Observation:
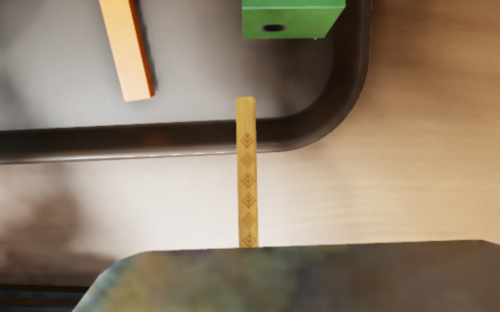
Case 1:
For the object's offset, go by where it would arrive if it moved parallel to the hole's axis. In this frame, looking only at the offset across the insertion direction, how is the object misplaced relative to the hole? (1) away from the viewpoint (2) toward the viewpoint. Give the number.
2
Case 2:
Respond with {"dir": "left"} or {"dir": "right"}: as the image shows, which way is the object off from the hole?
{"dir": "left"}
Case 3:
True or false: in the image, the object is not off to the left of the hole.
False
